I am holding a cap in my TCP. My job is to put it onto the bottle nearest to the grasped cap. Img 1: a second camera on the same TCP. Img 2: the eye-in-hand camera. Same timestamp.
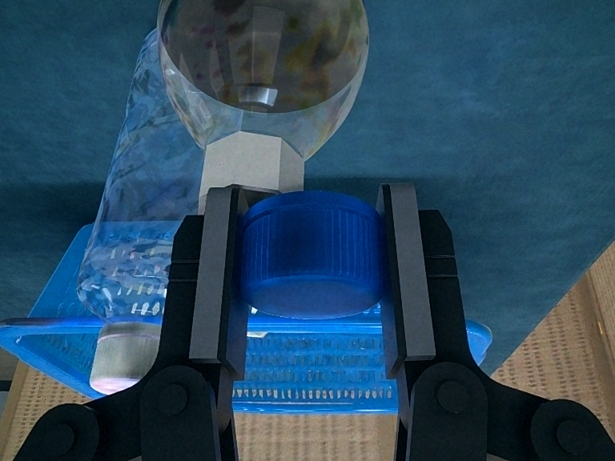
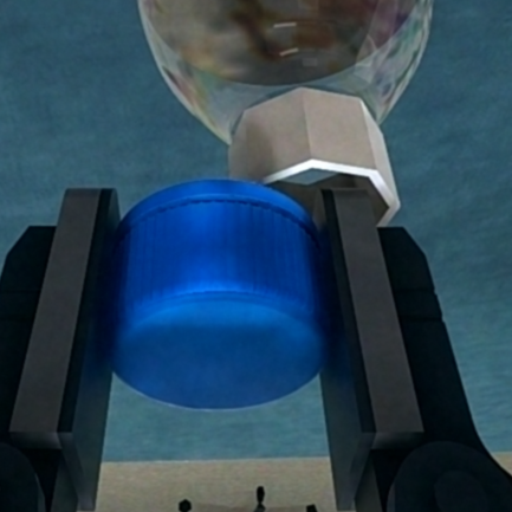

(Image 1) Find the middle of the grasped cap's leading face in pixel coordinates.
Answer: (312, 224)
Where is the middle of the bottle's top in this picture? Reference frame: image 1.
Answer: (249, 215)
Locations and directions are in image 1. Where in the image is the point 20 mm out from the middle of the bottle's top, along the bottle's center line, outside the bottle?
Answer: (242, 294)
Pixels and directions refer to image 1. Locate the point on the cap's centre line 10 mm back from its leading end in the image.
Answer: (311, 265)
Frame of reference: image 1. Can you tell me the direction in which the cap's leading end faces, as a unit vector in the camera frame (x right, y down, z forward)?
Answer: [0.01, -0.90, 0.43]
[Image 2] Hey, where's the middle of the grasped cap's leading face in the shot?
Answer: (216, 250)
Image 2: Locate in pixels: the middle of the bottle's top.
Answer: (314, 214)
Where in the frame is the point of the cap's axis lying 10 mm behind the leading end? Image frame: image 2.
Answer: (217, 307)
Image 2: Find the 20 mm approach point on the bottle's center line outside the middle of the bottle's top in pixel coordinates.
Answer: (331, 338)
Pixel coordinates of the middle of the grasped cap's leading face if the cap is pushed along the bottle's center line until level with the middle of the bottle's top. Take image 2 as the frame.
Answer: (216, 226)
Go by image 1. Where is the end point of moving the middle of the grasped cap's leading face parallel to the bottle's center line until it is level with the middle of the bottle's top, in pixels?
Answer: (312, 208)
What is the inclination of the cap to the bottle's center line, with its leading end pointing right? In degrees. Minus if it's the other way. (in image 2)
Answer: 0
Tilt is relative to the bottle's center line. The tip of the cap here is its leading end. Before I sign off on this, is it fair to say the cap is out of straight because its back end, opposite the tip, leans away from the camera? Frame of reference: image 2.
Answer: No
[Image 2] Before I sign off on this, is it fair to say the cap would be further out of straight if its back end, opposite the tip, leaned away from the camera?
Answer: No
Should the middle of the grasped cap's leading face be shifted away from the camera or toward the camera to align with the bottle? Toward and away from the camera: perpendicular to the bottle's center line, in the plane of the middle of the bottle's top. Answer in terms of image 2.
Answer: toward
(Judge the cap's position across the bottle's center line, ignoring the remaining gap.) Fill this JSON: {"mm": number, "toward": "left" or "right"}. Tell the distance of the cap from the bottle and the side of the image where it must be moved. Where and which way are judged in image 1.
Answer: {"mm": 14, "toward": "left"}
